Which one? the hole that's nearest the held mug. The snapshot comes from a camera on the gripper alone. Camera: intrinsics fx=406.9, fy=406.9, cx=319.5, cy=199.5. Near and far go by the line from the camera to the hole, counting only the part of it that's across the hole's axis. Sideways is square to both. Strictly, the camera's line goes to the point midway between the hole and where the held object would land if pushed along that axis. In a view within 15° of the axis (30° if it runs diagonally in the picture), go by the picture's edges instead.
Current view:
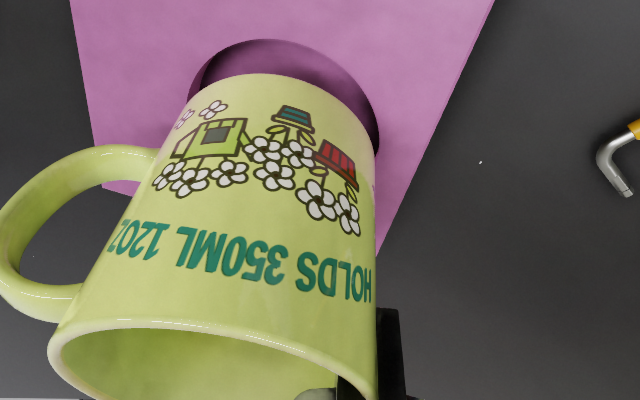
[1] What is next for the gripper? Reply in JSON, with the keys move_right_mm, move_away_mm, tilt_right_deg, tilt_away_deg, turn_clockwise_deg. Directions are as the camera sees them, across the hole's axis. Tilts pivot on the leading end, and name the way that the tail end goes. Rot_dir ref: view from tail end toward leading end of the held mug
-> {"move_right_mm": -2.4, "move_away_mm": -5.3, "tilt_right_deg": -9, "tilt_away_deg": -5, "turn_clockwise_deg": 0}

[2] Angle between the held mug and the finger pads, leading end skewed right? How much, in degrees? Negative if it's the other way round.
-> 0
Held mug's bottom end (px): (275, 160)
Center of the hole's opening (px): (279, 140)
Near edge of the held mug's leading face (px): (317, 84)
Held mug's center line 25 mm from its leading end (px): (264, 203)
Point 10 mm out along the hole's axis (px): (273, 152)
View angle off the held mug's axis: 43 deg
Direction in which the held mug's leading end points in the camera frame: [0.09, -0.73, 0.68]
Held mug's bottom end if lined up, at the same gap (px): (275, 148)
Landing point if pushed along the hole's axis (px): (280, 151)
